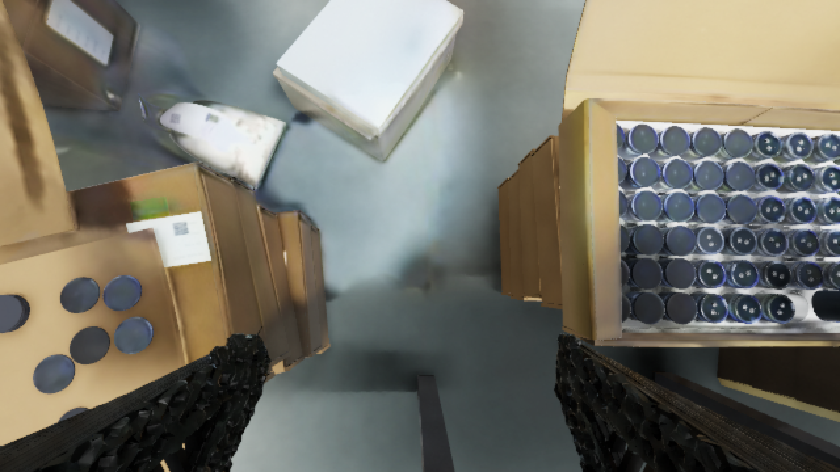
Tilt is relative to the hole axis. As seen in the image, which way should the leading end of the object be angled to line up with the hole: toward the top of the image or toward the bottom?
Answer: top
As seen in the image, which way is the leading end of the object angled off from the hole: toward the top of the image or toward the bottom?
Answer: bottom
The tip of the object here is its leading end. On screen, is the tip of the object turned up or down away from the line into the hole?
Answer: down
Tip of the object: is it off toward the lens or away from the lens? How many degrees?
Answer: Toward the lens, 6°
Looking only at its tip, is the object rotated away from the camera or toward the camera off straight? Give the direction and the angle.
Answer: Toward the camera, 6°
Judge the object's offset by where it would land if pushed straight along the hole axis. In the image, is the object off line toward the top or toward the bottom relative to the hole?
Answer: Toward the top
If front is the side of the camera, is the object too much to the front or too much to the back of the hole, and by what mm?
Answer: Too much to the back, 7.9 mm.
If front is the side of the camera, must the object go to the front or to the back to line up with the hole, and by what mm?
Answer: To the front, 7.9 mm.
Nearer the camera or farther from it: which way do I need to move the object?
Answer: Nearer the camera.
